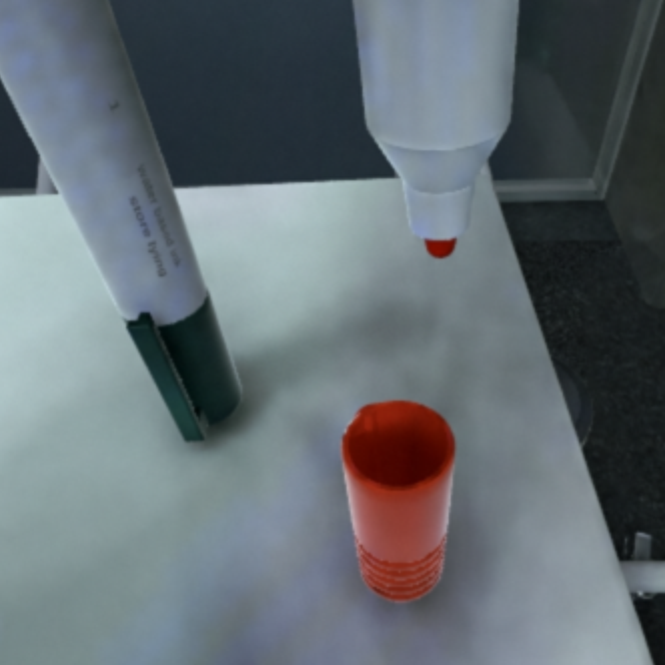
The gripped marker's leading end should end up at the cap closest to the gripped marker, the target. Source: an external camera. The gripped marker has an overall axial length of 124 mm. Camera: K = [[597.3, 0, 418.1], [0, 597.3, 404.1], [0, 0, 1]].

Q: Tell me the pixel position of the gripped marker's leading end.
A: [440, 254]

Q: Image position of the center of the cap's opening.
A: [398, 443]

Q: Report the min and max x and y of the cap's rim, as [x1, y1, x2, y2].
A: [348, 404, 448, 487]

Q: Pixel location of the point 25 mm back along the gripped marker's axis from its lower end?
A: [436, 14]

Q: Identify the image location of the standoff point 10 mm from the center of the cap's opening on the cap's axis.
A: [397, 401]

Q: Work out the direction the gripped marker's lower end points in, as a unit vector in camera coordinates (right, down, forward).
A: [0.04, 0.67, 0.74]

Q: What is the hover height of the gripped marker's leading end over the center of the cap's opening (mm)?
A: 27.2 mm

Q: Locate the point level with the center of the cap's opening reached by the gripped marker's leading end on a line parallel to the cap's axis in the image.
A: [433, 395]

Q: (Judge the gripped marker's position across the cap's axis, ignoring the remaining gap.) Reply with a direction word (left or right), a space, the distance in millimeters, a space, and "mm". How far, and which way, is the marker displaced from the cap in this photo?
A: right 5.1 mm

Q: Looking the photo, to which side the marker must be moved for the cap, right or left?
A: Left

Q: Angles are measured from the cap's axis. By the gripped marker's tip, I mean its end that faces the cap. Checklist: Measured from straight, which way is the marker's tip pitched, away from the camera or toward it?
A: The tip is pitched 5° toward the camera.

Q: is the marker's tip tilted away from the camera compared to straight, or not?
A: no

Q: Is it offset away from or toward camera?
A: Away

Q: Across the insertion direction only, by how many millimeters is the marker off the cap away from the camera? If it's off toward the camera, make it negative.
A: +9.2 mm

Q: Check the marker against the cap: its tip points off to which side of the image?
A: Right

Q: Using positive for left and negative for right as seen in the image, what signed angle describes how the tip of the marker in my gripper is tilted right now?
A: -3°

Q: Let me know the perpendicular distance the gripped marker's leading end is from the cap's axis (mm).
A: 10.5 mm
